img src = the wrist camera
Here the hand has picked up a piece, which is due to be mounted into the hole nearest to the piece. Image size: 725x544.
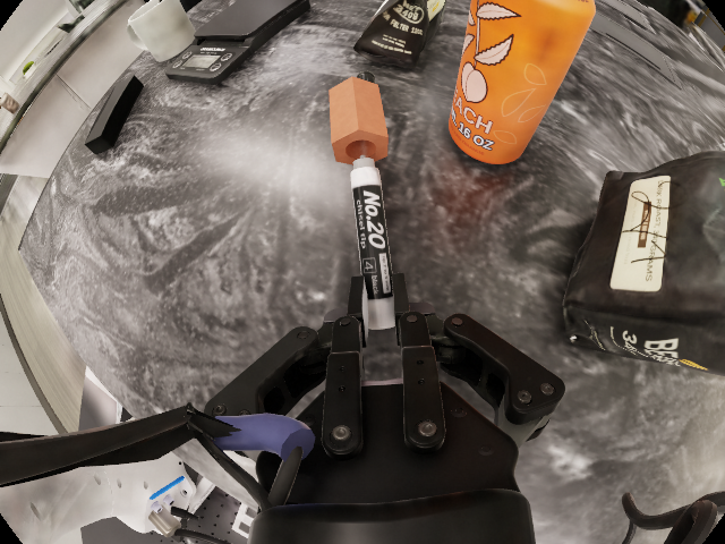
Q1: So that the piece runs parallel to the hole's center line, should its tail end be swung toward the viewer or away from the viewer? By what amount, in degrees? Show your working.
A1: If it were straight, the piece would be seen about 53° from end-on
It's seen about 70° from end-on
Its tail end leans 70 - 53 = 17° away from the viewer, so its leading end points toward the viewer
So: 17 degrees toward
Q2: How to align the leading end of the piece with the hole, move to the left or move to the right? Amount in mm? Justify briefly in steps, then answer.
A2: Leading end at (362, 154), hole at (360, 149)
Gap along the axis ≈ 3.5 mm
Pushed straight in, it lands at (362, 150)
Its miss has a component of 1.2 px to the right
Scale that way ≈ 1.66 px/mm
Offset = 1.2 / 1.66 = 0.7 mm
So: 0.7 mm left
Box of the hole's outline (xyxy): [345, 139, 376, 158]
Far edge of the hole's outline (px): (361, 158)
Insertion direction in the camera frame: [-0.09, -0.96, 0.26]
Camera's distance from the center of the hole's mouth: 18.5 cm
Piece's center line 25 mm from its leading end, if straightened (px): (366, 189)
